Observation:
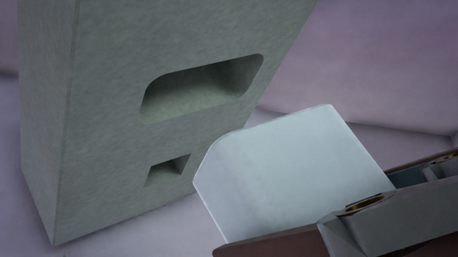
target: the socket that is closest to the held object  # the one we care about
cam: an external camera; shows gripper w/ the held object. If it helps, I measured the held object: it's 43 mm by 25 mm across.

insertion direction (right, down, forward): [-0.49, -0.79, 0.38]
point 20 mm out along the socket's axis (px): (232, 137)
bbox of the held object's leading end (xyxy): [185, 97, 337, 187]

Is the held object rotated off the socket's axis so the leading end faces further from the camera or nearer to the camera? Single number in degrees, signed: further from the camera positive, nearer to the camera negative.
+1

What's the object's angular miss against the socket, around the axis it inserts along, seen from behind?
2 degrees clockwise

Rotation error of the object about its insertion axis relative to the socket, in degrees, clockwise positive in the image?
+2

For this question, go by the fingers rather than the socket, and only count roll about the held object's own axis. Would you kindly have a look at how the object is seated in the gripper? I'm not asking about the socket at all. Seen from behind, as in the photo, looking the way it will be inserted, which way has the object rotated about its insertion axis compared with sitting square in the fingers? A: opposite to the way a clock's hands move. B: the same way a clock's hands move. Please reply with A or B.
A

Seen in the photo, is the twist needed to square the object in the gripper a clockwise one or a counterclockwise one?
It's a clockwise twist.

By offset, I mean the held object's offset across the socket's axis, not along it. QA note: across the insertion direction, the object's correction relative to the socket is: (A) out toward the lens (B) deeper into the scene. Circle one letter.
B

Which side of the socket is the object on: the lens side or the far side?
the lens side

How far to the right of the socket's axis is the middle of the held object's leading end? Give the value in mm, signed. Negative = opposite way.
+7

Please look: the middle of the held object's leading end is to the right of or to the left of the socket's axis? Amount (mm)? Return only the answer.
right, 7 mm
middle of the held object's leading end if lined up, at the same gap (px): (248, 164)
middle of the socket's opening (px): (202, 89)
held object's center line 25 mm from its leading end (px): (313, 216)
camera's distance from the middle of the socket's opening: 16.0 cm
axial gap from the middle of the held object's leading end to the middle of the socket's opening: 30 mm

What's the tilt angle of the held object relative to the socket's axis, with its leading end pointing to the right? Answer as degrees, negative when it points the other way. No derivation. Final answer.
-1
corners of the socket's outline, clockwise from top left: (149, 77), (269, 50), (243, 98), (134, 128)
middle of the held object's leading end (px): (262, 141)
